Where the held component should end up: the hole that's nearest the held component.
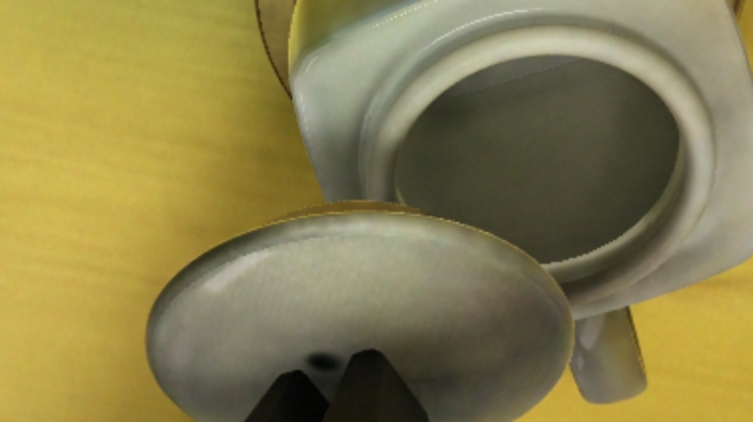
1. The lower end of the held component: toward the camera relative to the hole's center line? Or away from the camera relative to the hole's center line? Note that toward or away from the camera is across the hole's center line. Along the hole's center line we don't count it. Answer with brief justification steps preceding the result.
Leading end at [354, 284], hole at [539, 185]
Gap along the axis ≈ 11.7 mm
Pushed straight in, it lands at [357, 232]
Its miss has a component of 35.4 px away from the camera
Scale that way ≈ 5.63 px/mm
Offset = 35.4 / 5.63 = 6.3 mm
Final answer: Away
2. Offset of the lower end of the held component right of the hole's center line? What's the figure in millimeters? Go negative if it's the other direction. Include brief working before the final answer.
Leading end at [354, 284], hole at [539, 185]
Gap along the axis ≈ 11.7 mm
Pushed straight in, it lands at [357, 232]
Its miss has a component of 185.6 px left
Scale that way ≈ 7.04 px/mm
Offset = 185.6 / 7.04 = 26.4 mm
Final answer: -26.4
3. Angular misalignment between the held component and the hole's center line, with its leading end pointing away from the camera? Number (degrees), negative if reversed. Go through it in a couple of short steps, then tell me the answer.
Leading end at [354, 284]
10 mm back along its center line: [357, 345]
If it were straight, that would be at [352, 333]
The difference has a component of 14.0 px away from the camera
At about 5.72 px/mm, that's 14.0 / 5.72 = 2.4 mm
Its rear end leans asin(2.4 / 10) = 14° that way, so its leading end points toward the camera
Final answer: -14
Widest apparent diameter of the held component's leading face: 267 px
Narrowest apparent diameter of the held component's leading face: 158 px
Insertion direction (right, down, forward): [0.09, -0.55, 0.83]
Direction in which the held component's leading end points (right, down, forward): [0.01, -0.73, 0.68]
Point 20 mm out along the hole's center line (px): [558, 277]
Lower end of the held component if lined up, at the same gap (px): [550, 236]
